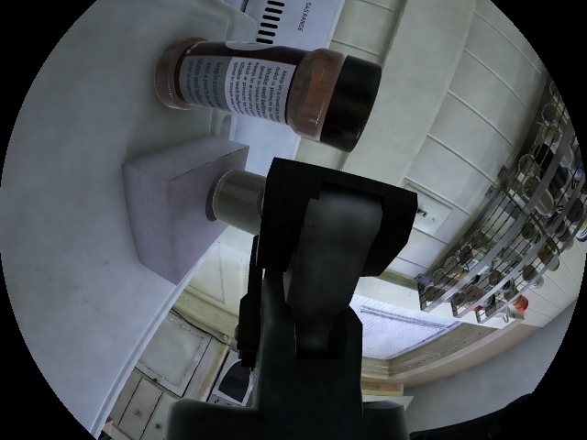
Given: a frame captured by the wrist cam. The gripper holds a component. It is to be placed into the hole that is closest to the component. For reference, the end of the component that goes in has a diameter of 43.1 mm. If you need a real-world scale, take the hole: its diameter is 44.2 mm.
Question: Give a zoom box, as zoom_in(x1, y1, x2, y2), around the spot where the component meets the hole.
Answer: zoom_in(180, 140, 280, 240)
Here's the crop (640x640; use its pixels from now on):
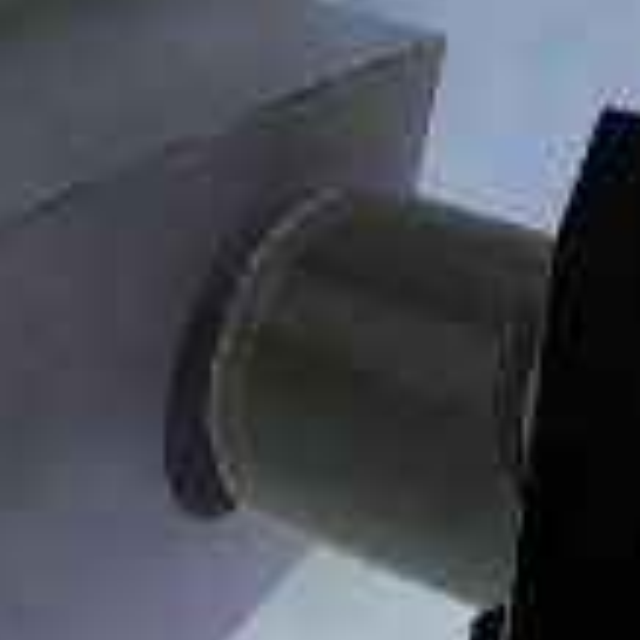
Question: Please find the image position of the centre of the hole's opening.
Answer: (263, 350)
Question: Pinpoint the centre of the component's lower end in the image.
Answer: (300, 346)
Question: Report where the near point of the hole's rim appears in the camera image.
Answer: (187, 323)
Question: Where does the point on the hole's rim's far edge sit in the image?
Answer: (322, 370)
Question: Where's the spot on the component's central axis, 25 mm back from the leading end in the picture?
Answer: (477, 407)
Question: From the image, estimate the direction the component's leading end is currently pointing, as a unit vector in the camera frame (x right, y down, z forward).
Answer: [-0.93, -0.33, 0.17]
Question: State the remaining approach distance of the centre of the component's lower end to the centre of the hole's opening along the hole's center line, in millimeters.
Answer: 4 mm
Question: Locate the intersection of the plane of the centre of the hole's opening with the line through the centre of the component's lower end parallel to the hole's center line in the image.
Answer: (276, 337)
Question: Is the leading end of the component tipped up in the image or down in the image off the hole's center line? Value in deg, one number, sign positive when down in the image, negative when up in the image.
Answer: 1
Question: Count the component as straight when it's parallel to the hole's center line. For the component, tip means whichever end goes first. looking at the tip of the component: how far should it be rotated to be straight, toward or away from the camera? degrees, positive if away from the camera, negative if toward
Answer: -8°
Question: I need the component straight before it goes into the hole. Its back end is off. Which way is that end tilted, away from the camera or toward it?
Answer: Toward the camera.
